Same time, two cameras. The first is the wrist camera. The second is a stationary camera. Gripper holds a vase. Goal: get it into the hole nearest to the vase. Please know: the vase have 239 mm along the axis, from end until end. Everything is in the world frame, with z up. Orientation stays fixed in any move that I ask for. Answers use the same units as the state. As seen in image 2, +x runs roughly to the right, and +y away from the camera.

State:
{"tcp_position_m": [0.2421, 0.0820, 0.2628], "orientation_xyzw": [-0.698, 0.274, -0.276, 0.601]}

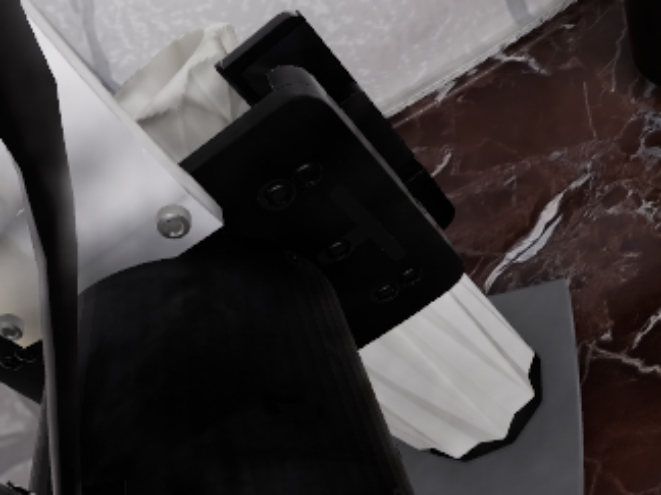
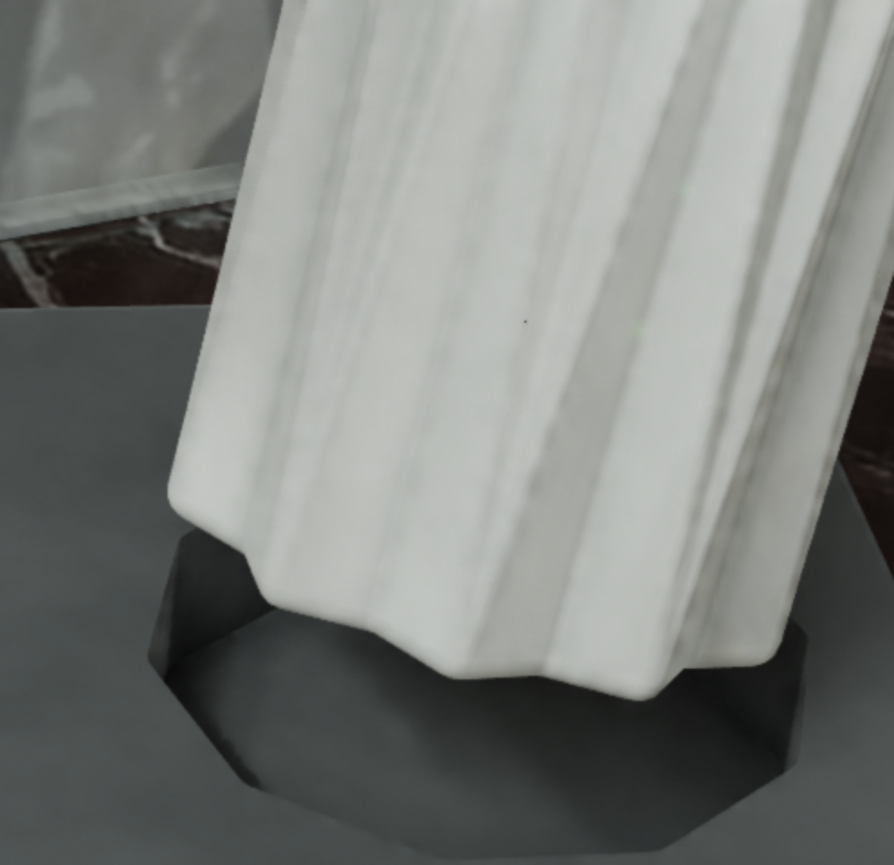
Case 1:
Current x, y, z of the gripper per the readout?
[0.2421, 0.0820, 0.2628]
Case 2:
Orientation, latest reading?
[-0.698, 0.274, -0.276, 0.601]
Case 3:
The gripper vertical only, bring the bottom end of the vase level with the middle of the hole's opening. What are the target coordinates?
[0.2421, 0.0820, 0.2447]
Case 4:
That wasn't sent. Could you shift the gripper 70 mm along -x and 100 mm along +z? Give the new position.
[0.1721, 0.0820, 0.3628]
